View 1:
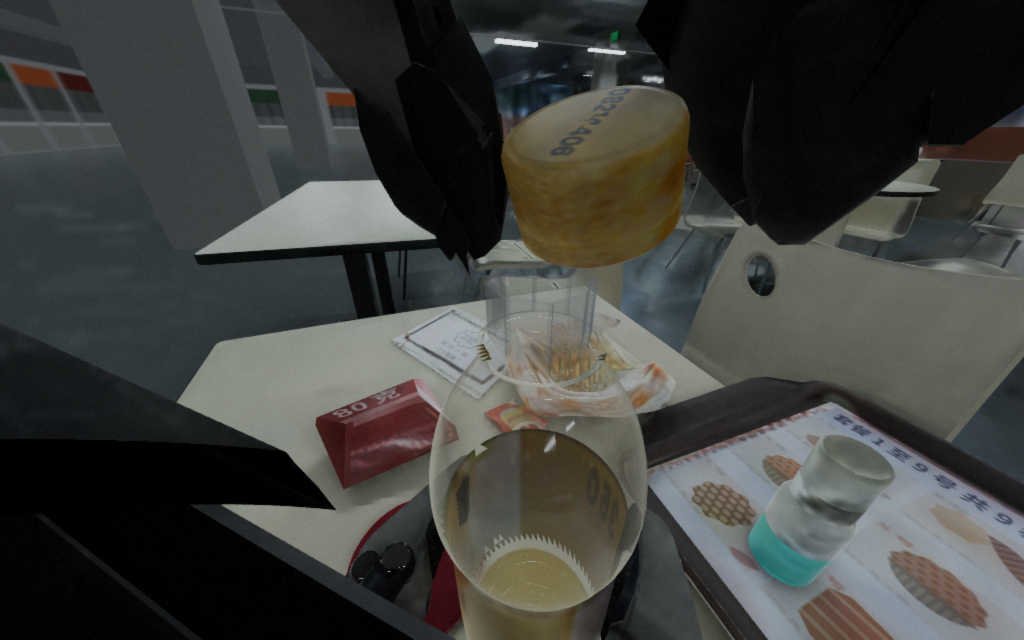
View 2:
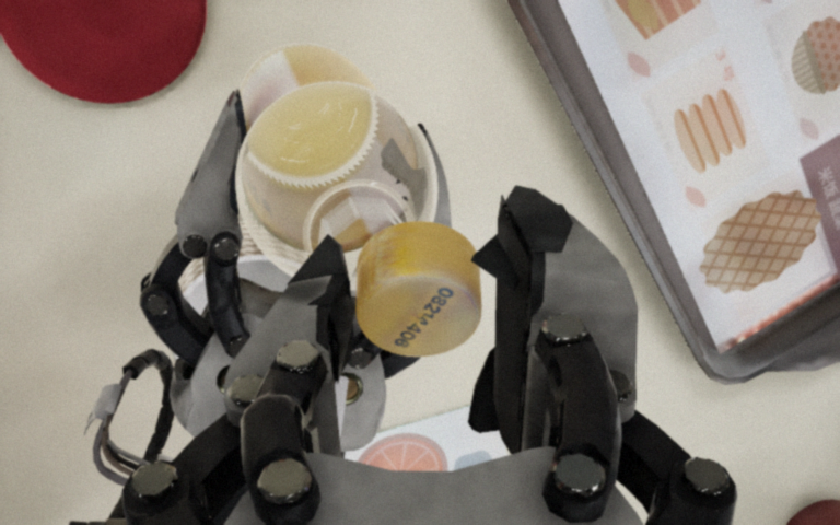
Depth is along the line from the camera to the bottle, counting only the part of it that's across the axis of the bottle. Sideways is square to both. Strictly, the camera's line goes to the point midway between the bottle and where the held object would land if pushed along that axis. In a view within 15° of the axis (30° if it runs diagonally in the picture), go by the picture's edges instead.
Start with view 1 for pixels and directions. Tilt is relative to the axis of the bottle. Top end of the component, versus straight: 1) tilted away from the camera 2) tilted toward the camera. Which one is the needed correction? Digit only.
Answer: 1
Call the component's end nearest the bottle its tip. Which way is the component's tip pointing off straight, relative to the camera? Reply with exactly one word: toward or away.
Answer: away
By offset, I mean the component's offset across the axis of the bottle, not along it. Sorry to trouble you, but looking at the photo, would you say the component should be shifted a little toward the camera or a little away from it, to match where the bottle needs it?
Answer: toward
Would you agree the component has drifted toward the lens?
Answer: No
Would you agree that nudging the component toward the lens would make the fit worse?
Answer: No
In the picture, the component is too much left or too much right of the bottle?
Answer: Too much right
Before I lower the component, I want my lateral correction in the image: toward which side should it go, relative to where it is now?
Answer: The left.
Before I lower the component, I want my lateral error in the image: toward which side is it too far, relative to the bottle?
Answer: The right.
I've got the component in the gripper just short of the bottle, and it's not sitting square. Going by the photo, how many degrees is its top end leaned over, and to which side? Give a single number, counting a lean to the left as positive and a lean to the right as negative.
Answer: 11.4°
